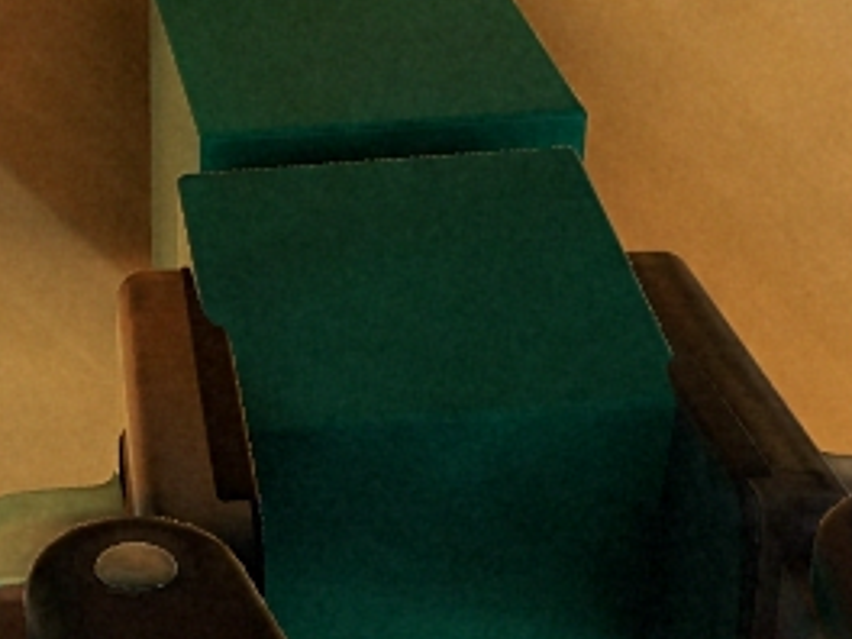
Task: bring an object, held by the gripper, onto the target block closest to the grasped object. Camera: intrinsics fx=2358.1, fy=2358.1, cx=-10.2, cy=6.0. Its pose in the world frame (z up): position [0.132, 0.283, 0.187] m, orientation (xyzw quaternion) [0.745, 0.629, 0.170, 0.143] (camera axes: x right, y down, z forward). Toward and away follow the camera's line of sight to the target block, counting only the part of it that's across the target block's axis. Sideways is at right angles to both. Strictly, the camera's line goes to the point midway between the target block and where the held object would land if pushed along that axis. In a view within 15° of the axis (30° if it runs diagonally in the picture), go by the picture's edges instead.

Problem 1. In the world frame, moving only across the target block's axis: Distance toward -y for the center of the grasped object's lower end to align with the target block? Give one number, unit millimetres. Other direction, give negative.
-2.2

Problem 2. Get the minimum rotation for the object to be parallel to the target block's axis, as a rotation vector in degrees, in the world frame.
[-2, -4, 0]

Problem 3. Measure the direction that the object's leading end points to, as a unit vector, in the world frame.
[-0.07, 0.04, -1.00]

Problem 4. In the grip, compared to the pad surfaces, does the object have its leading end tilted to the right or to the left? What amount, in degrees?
0°

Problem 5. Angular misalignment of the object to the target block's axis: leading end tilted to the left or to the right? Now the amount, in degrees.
right, 3°

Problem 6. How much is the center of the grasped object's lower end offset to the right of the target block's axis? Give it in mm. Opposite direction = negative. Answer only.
-2.0

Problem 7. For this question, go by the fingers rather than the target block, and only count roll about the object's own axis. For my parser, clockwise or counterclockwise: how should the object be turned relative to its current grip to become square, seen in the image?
clockwise

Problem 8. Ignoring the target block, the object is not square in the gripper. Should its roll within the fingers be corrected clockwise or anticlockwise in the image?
Clockwise

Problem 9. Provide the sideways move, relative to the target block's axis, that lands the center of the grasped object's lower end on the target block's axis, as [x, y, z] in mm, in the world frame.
[0.2, 2.2, 0.0]

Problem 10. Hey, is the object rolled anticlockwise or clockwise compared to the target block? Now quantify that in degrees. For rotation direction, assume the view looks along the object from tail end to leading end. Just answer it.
anticlockwise, 2°

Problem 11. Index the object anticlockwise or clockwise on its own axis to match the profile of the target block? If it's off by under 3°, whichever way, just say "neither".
neither

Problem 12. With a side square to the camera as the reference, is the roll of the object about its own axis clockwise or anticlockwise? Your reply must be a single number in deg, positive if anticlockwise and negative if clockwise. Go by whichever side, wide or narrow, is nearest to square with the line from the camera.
-15

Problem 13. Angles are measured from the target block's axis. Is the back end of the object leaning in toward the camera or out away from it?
away

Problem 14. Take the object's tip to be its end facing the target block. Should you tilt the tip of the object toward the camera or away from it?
away

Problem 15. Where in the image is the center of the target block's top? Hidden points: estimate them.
(388, 289)

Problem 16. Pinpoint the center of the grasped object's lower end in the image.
(371, 317)

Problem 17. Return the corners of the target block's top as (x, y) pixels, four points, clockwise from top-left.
(202, 133), (592, 111), (561, 434), (197, 458)

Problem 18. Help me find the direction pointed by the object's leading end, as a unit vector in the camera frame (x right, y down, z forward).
[-0.04, -0.49, 0.87]

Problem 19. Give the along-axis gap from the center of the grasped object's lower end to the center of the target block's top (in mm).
3.6 mm

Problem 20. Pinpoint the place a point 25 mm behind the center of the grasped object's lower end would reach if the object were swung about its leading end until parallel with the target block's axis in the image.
(453, 523)

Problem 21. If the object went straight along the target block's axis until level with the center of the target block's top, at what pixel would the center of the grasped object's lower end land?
(361, 292)

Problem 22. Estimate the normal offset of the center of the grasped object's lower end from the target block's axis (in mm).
2.2 mm
